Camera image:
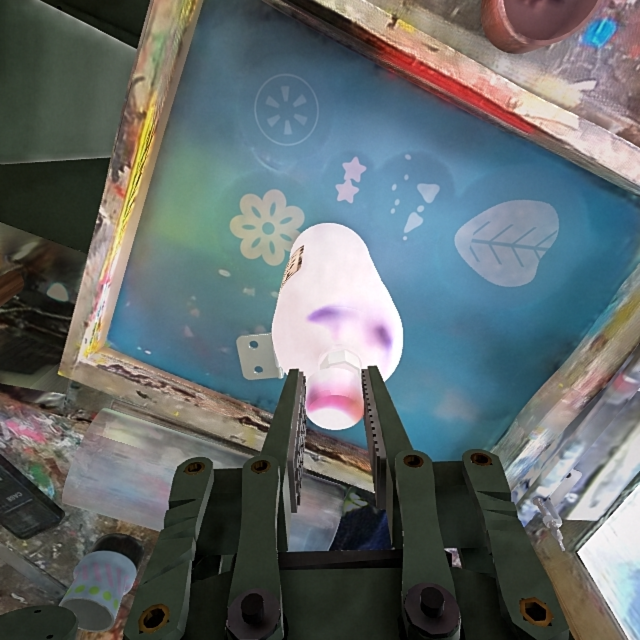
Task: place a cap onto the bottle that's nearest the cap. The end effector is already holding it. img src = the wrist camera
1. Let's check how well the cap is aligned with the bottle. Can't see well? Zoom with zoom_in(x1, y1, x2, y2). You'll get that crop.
zoom_in(270, 330, 370, 430)
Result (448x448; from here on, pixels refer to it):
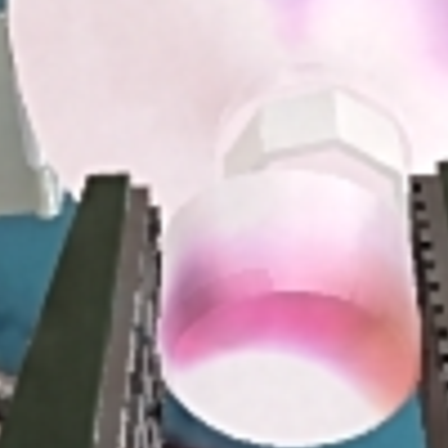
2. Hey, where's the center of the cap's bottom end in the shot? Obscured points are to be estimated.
[286, 259]
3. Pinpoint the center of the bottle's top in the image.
[319, 223]
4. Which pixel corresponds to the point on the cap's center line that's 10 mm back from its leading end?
[289, 329]
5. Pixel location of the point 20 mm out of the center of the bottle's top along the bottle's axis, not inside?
[326, 322]
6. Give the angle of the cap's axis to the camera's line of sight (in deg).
46
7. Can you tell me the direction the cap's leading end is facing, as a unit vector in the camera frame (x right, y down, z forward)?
[0.00, -0.59, 0.80]
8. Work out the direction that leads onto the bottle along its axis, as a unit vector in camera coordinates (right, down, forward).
[0.01, -0.39, 0.92]
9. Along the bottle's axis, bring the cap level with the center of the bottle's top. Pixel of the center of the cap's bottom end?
[283, 201]
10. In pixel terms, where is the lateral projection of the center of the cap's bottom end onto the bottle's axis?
[323, 282]
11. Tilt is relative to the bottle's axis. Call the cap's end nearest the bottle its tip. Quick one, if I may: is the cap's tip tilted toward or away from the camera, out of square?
Toward
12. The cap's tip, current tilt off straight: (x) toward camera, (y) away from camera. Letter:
x
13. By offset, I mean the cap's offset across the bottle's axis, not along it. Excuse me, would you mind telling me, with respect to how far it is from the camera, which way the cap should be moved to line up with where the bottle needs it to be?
Farther from the camera
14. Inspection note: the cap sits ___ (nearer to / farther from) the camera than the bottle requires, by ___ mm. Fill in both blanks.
Nearer to, 3.2 mm
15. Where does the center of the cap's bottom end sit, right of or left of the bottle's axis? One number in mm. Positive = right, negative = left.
-3.9
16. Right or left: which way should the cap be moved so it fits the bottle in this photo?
right
